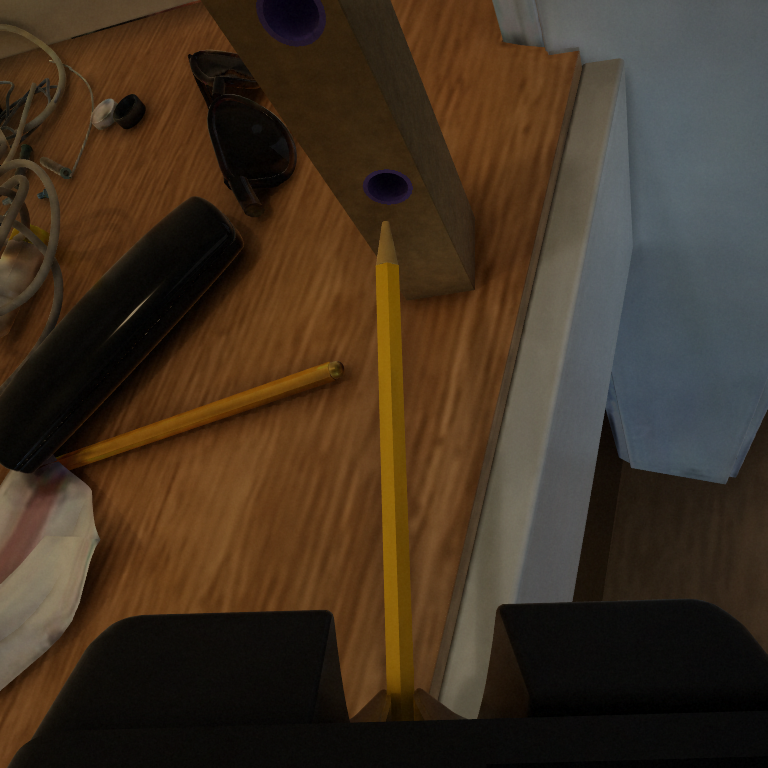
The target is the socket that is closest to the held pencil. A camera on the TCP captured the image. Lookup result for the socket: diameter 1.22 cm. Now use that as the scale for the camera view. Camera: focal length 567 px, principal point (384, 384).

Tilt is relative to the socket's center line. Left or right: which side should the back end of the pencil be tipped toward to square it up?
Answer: Left

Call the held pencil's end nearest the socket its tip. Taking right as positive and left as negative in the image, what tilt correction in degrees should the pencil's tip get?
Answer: 6°

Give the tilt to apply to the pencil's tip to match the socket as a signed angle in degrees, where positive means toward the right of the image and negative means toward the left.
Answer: +6°

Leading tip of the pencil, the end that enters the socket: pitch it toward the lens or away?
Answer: Away

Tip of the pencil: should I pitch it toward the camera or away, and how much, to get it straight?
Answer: Away, 9°

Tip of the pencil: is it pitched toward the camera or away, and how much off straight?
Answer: Toward, 9°

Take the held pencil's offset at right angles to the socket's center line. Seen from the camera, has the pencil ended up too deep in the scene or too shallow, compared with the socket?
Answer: Too deep

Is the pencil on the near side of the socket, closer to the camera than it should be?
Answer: No

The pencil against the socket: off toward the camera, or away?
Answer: away
